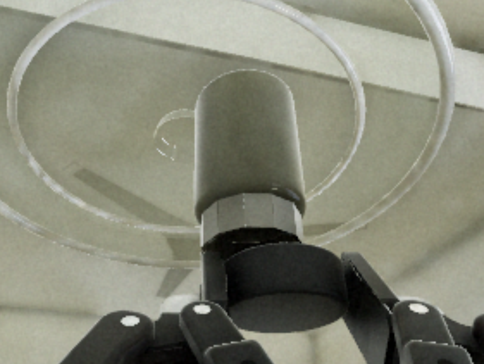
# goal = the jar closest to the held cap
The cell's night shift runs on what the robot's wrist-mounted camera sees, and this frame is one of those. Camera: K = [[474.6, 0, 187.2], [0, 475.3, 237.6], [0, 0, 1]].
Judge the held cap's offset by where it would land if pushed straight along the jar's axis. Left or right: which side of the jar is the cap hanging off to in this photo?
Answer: right

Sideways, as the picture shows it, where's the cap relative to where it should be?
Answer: Too far right

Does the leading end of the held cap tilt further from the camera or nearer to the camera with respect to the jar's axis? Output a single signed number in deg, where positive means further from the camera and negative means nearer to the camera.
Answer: -1

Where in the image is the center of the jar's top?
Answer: (251, 252)

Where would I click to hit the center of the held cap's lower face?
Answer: (279, 269)

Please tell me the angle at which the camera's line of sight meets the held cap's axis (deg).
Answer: 65

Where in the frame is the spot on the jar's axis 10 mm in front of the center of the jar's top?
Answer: (253, 278)

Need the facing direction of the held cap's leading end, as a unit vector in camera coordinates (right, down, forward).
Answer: [0.01, -0.88, 0.48]

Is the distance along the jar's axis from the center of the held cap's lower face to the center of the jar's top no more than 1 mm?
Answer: no

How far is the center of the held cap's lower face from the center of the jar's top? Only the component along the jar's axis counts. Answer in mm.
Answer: 6.3 mm

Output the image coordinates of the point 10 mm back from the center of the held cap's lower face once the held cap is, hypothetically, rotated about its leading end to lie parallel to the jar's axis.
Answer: (281, 295)

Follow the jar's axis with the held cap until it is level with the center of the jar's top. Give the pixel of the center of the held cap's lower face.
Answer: (277, 253)

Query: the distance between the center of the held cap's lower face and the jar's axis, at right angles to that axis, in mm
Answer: 9.3
